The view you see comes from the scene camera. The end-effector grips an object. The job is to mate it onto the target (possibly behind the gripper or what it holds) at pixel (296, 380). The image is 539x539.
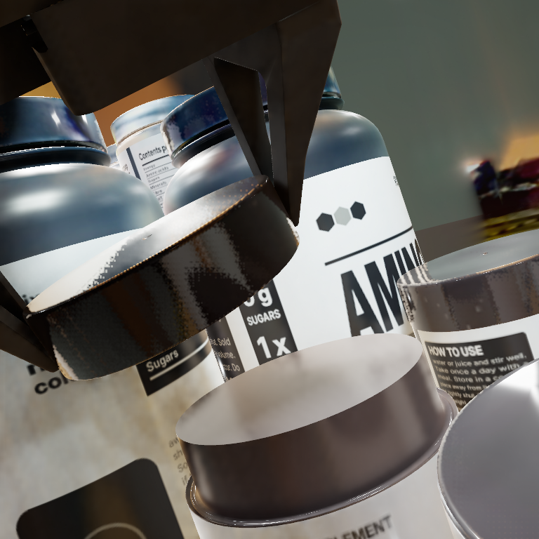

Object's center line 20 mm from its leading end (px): (153, 248)
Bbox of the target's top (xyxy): [174, 333, 420, 445]
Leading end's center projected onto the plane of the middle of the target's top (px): (218, 395)
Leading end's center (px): (183, 297)
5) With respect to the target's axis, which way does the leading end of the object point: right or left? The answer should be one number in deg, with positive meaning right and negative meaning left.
10
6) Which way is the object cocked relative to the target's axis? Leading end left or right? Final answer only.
Right
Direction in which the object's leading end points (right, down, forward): [0.46, 0.85, 0.26]
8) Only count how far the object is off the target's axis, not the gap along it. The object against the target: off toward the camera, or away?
away
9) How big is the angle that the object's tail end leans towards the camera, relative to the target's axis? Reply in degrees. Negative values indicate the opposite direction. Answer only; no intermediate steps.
11
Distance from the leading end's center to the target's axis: 31.9 mm
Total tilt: 15°
